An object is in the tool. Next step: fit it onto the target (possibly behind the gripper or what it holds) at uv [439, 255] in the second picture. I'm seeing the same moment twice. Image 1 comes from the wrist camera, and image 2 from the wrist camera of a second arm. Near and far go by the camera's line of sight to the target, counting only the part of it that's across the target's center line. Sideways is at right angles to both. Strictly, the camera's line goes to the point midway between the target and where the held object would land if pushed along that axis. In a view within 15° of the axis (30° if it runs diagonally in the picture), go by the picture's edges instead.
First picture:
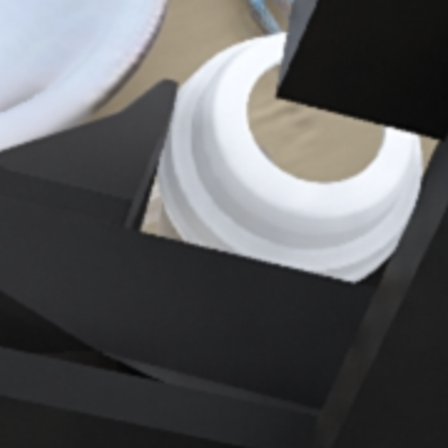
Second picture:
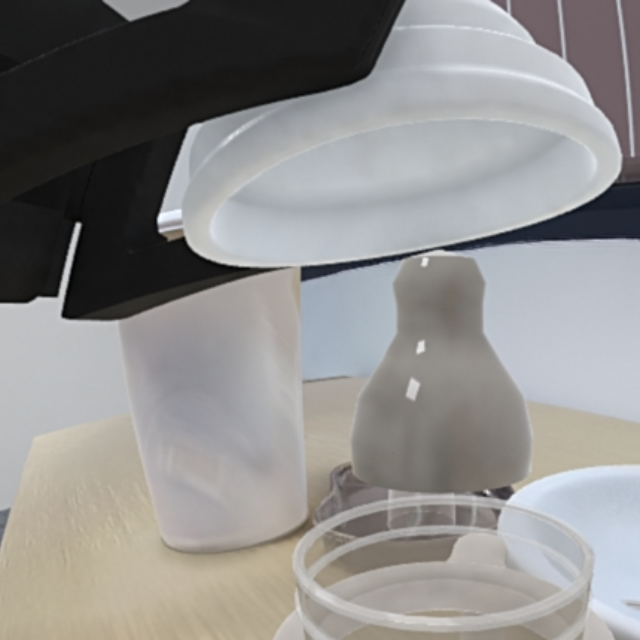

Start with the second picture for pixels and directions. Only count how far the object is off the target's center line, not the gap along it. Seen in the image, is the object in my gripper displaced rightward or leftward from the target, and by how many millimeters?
Leftward, 4.0 mm

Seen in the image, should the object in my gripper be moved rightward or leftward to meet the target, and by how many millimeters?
Rightward, 4.0 mm

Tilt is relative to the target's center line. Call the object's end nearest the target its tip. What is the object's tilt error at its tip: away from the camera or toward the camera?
The tip is off by 5° toward the camera.

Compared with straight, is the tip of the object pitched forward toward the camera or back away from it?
The tip is pitched forward toward the camera.

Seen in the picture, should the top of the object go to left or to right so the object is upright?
right

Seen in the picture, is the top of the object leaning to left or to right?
left

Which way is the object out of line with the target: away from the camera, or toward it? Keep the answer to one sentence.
It is out of line toward the camera.

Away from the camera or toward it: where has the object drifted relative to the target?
Toward it

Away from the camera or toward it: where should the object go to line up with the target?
Away from it
